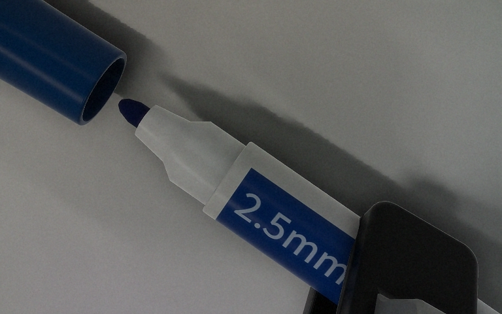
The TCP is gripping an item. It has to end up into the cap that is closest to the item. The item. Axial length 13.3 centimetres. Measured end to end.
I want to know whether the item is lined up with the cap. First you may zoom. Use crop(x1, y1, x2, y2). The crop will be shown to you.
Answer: crop(10, 0, 270, 260)
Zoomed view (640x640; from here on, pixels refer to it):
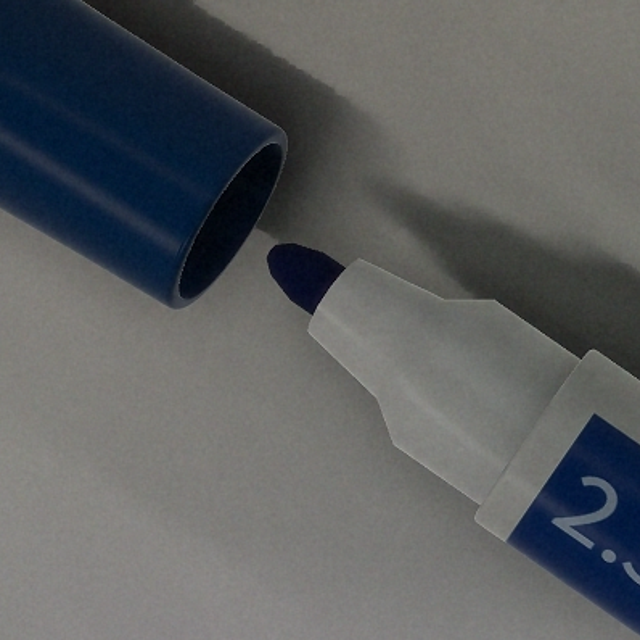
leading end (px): [269, 250]
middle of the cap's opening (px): [231, 221]
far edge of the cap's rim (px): [249, 232]
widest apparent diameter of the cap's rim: 180 px
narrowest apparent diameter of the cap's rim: 43 px
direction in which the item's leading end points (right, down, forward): [-0.82, -0.57, 0.02]
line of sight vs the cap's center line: 77°
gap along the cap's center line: 4.2 mm
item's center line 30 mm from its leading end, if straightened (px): [611, 458]
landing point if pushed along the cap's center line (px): [221, 221]
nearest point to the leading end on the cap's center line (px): [278, 250]

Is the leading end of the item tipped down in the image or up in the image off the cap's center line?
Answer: up

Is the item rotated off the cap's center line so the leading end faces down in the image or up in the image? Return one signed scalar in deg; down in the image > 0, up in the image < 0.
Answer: -3

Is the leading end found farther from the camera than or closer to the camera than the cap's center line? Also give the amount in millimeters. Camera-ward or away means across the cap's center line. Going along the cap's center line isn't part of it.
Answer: closer, 2.8 mm

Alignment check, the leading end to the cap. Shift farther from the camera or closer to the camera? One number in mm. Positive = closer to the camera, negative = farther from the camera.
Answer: -2.8

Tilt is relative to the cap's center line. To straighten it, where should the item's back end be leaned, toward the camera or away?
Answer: It should be leaned away from the camera.
